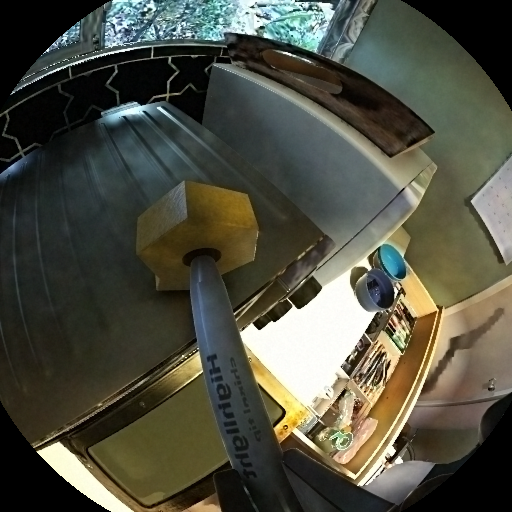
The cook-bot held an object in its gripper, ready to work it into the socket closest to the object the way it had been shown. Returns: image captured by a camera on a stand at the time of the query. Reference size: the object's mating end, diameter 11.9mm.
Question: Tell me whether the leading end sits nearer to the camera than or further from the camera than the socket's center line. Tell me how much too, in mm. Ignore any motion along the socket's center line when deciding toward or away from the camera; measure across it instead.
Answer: Nearer, 2.4 mm

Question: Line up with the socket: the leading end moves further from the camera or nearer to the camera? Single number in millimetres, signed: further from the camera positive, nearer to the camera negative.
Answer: 2.4

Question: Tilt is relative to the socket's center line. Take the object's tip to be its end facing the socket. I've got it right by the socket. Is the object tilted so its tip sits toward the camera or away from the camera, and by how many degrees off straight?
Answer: Tip away from the camera, 12°

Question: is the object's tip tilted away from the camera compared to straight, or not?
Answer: yes

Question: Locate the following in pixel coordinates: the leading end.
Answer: (202, 262)

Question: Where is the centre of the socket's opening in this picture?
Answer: (201, 258)

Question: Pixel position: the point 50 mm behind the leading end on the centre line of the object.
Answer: (237, 402)

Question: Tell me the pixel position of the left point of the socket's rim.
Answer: (182, 261)

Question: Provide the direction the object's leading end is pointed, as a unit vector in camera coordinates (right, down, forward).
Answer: [-0.30, -0.75, 0.59]

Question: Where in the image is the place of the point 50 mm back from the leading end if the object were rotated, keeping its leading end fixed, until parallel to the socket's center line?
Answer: (234, 398)

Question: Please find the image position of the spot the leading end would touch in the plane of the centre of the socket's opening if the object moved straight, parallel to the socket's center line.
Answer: (201, 255)
